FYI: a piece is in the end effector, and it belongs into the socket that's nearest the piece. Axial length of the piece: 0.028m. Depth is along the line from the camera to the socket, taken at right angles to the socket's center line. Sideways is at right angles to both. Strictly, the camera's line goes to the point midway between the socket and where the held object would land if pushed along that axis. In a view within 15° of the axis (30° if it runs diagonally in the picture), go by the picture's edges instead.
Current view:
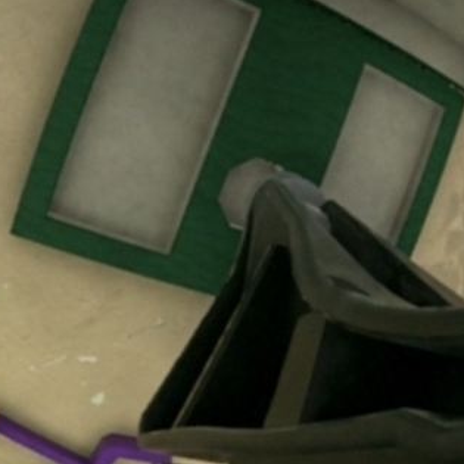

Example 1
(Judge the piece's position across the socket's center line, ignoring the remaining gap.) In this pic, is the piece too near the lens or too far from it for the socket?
Too near
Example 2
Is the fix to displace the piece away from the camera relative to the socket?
Yes
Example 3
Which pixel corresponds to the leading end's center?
(279, 208)
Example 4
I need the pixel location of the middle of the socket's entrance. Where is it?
(257, 196)
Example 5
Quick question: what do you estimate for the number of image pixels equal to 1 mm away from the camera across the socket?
2.3
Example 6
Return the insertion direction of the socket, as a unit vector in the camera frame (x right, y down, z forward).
[-0.27, -0.16, 0.95]
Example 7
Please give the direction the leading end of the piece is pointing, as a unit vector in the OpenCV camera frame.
[-0.20, -0.22, 0.96]
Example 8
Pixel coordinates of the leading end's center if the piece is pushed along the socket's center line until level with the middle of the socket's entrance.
(249, 192)
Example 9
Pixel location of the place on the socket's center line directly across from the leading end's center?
(288, 213)
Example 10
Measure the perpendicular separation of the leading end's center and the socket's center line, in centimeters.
0.39 cm
